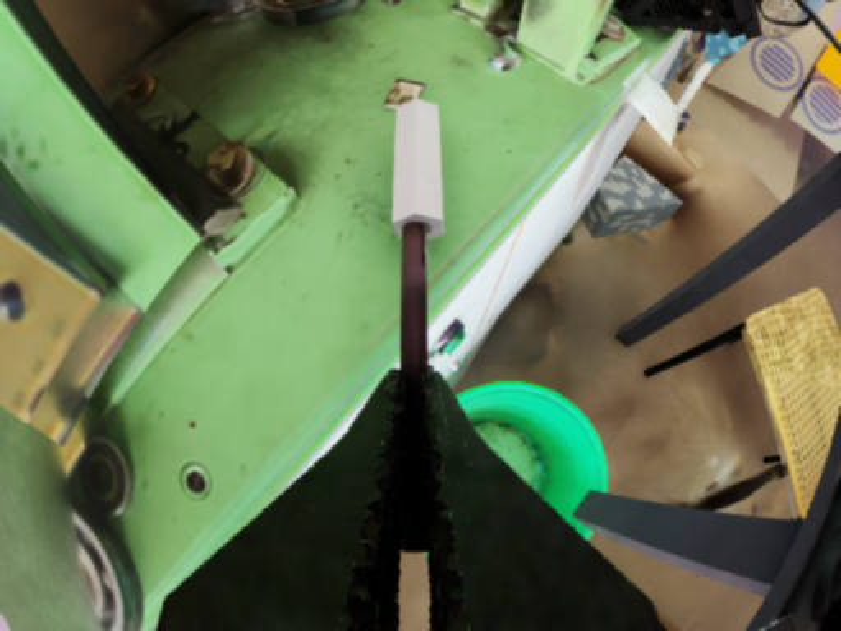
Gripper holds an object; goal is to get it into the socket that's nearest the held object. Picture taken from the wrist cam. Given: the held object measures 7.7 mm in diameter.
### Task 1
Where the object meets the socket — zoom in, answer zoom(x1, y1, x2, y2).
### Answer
zoom(320, 170, 490, 340)
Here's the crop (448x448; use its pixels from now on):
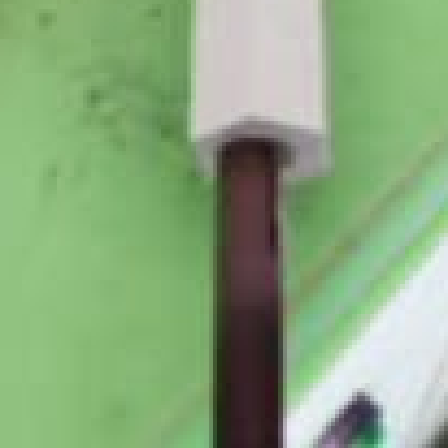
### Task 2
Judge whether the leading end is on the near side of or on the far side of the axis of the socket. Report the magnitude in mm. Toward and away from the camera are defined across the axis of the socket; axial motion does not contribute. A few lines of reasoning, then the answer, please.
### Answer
Leading end at (247, 156), socket at (261, 156)
Gap along the axis ≈ 2.3 mm
Pushed straight in, it lands at (247, 140)
Its miss has a component of 15.9 px to the near side
Scale that way ≈ 4.23 px/mm
Offset = 15.9 / 4.23 = 3.8 mm
So: 3.8 mm to the near side
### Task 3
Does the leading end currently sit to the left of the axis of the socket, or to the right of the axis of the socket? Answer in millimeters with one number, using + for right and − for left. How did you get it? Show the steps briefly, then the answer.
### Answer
Leading end at (247, 156), socket at (261, 156)
Gap along the axis ≈ 2.3 mm
Pushed straight in, it lands at (247, 140)
Its miss has a component of 13.5 px left
Scale that way ≈ 8.19 px/mm
Offset = 13.5 / 8.19 = 1.6 mm
So: -1.6
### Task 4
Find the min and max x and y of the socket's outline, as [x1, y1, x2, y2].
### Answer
[226, 138, 295, 173]
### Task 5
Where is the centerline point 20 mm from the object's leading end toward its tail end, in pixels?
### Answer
(247, 303)
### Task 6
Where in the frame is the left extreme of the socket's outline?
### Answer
(226, 156)
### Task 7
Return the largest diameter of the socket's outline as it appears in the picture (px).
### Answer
69
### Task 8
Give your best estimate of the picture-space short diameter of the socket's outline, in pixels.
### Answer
35
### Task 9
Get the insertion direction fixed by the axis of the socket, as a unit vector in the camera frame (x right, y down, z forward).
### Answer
[-0.01, -0.95, 0.32]
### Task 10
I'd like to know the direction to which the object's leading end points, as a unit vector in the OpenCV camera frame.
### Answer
[-0.01, -0.92, 0.38]
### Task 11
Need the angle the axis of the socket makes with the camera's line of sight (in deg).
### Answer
59
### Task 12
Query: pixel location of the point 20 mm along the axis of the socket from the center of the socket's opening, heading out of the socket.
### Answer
(261, 302)
